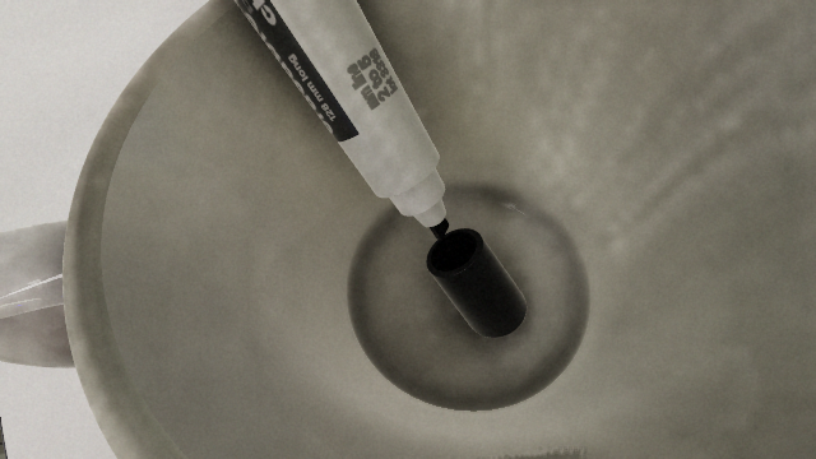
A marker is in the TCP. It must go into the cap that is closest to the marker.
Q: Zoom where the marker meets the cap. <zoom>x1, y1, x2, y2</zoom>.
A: <zoom>340, 120, 520, 300</zoom>
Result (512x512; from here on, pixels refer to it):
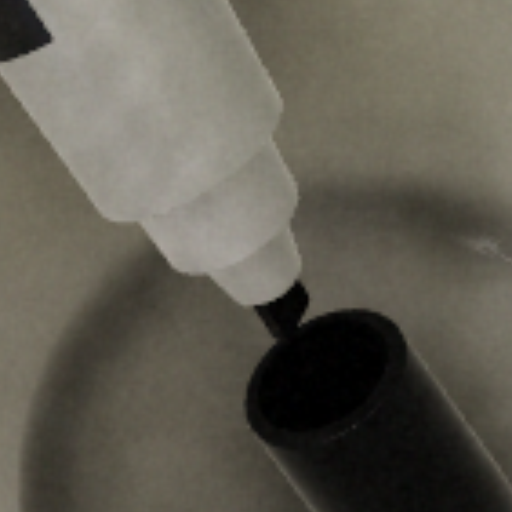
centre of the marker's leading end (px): (292, 329)
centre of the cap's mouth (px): (321, 374)
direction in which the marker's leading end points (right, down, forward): [0.50, 0.70, 0.51]
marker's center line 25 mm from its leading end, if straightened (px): (139, 110)
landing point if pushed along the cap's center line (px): (323, 374)
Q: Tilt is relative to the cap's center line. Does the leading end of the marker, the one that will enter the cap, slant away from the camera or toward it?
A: toward
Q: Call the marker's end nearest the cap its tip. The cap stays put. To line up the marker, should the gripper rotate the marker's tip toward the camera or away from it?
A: Rotate the tip 3° away from the camera.
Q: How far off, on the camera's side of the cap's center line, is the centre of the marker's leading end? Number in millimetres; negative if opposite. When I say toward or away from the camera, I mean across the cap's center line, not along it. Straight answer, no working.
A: 0
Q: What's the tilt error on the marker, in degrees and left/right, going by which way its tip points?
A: 2° left
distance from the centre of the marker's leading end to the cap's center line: 0 mm
